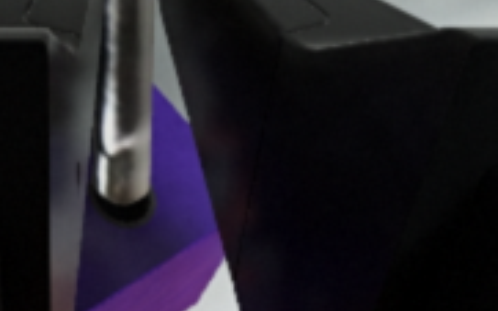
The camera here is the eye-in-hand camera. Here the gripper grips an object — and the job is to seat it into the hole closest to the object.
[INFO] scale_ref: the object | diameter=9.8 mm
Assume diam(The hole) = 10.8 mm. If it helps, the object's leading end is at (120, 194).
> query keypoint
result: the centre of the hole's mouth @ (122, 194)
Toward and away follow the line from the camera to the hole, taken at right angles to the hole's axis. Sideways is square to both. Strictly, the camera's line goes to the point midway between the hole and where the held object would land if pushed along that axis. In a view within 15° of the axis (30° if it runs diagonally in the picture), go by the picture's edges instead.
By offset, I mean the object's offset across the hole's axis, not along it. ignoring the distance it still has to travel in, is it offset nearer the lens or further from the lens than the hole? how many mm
nearer the lens, 5 mm
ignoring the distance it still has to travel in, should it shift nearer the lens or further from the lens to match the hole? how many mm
further from the lens, 5 mm
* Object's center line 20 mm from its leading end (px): (123, 88)
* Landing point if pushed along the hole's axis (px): (111, 215)
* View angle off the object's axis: 56.8°
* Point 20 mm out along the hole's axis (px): (150, 127)
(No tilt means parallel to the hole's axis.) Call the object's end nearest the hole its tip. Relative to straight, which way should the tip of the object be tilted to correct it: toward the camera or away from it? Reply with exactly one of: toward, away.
away
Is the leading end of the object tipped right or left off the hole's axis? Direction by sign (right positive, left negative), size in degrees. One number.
18.7
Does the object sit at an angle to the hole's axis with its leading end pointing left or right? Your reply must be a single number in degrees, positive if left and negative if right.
-18.7
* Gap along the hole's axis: 7 mm
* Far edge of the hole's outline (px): (131, 172)
